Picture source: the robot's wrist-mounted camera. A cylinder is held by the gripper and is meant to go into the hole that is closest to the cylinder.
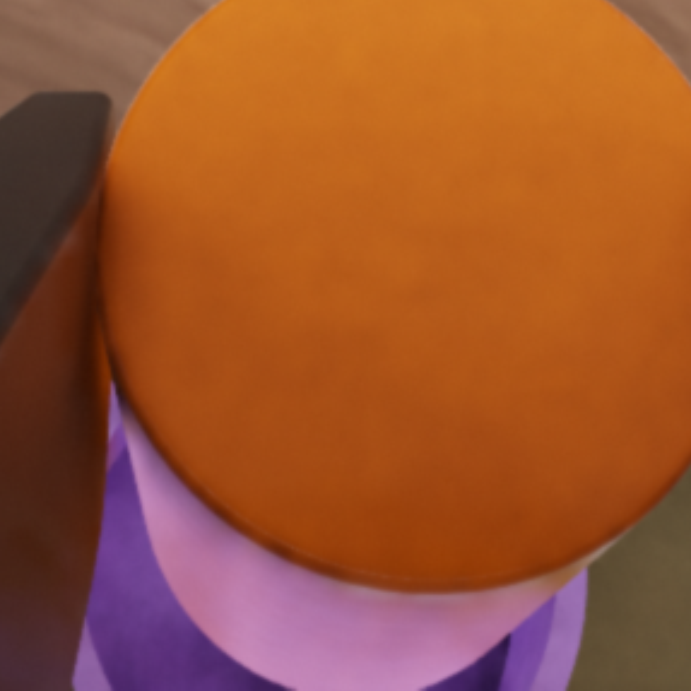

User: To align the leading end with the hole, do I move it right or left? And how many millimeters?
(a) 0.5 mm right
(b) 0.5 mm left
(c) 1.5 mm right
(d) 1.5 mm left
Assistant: d
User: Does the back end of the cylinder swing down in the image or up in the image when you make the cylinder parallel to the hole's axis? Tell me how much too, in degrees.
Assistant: Up, 3°
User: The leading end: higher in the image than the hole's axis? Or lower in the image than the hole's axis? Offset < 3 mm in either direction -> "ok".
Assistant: Higher
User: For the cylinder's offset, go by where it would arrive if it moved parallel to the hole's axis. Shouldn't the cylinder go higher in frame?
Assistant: No
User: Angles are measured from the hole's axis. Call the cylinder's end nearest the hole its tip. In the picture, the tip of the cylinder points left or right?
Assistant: right
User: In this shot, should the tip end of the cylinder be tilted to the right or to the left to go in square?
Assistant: It should be tilted to the left.
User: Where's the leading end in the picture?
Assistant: x=352, y=470
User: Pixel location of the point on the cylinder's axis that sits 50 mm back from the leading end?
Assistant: x=407, y=293
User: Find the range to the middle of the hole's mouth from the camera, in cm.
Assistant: 15.8 cm
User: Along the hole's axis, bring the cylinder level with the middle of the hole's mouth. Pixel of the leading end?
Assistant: x=341, y=487
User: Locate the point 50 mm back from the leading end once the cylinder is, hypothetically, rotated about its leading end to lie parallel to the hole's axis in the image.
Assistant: x=502, y=244
